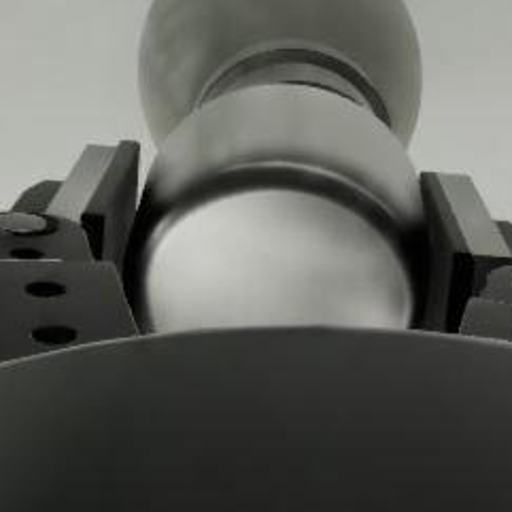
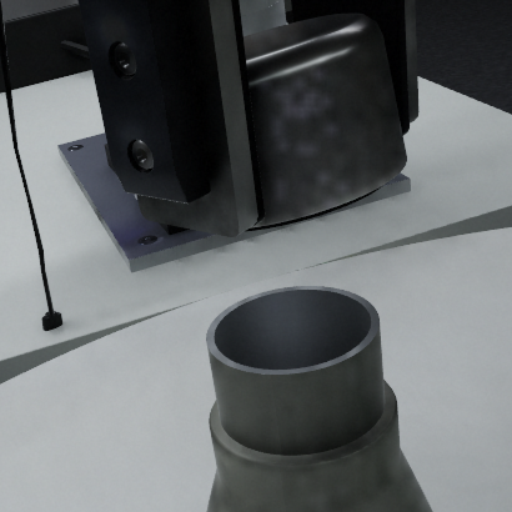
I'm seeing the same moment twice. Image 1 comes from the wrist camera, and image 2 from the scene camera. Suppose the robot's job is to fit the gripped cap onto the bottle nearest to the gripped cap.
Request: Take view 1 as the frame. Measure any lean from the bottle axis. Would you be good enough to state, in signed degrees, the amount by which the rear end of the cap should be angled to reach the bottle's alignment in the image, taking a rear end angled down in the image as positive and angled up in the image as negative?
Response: -10°
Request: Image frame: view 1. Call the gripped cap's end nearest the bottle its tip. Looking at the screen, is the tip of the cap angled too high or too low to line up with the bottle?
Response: Too high
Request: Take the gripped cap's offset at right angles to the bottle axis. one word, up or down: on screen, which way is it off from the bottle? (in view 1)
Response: up
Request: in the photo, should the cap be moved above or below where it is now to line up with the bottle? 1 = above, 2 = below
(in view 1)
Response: 2
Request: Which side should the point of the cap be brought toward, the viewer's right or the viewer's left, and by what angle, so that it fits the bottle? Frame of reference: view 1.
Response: The viewer's left, 3°
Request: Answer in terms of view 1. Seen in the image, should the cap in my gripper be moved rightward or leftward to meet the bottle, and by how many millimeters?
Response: Rightward, 2.4 mm
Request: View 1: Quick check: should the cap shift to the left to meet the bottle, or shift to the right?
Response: It should shift to the right.
